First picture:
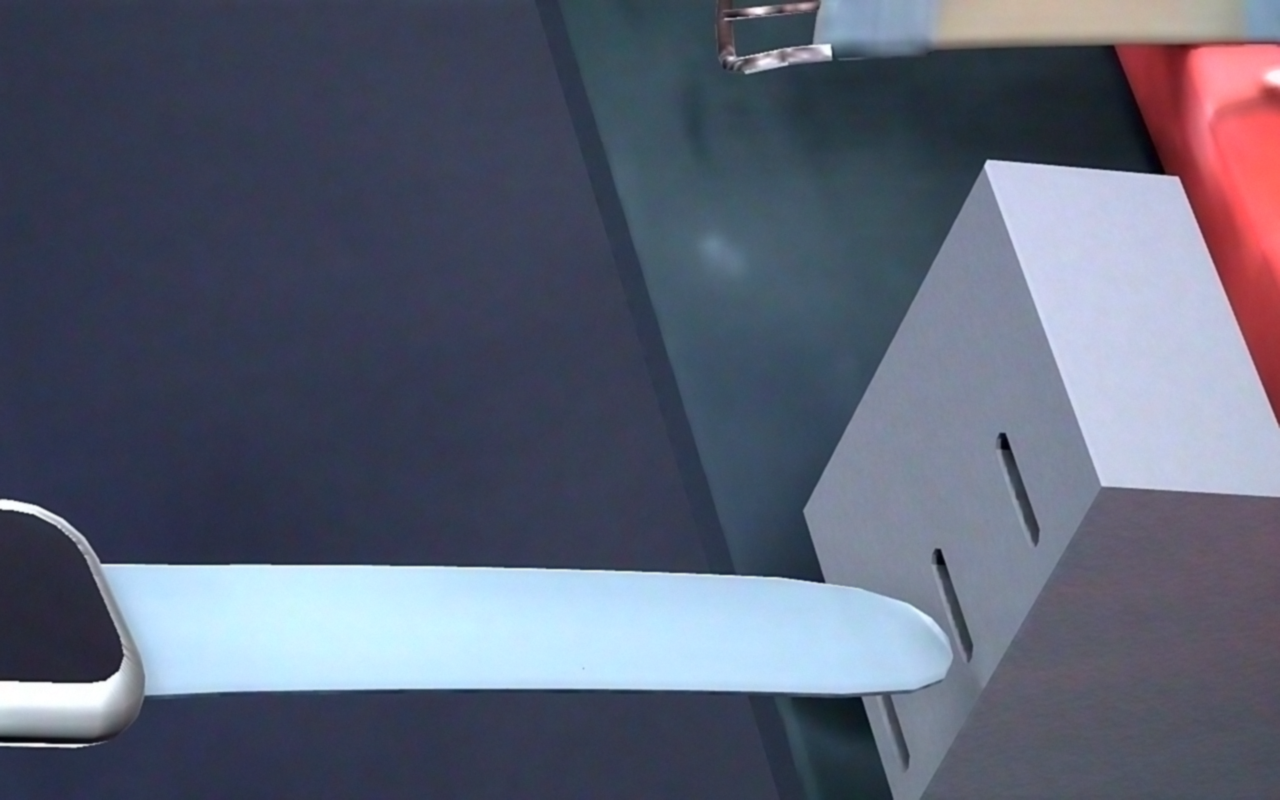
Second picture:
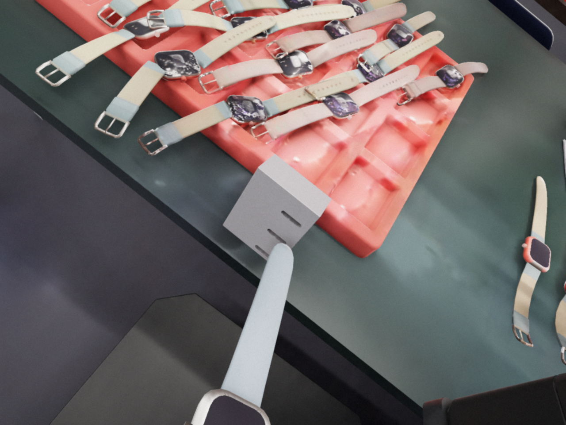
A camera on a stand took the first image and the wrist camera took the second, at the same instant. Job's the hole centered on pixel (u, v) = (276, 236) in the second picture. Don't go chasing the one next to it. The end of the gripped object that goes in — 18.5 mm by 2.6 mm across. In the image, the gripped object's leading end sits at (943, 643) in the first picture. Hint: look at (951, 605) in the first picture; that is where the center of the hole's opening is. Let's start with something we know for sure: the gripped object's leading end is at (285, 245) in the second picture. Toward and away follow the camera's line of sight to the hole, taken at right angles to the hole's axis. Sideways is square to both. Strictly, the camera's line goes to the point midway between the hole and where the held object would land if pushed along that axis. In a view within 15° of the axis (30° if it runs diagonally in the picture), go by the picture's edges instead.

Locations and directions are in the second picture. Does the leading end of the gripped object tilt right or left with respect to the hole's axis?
left

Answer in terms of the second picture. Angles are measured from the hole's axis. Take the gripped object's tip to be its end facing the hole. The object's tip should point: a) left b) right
b

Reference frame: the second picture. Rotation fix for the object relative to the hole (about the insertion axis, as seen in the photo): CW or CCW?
CW

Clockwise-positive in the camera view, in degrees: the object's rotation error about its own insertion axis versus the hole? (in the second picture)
-2.3°

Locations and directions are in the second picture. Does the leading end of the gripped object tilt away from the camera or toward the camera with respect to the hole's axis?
away

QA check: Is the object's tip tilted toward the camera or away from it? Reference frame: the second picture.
The tip is tilted 10.3° away from the camera.
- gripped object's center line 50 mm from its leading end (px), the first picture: (653, 634)
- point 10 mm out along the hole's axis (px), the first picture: (886, 602)
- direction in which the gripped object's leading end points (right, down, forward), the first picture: [0.79, 0.05, 0.61]
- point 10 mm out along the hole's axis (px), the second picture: (271, 243)
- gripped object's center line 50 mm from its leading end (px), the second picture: (274, 285)
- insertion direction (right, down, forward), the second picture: [0.40, -0.48, 0.78]
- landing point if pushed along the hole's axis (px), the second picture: (288, 241)
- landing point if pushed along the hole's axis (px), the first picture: (979, 644)
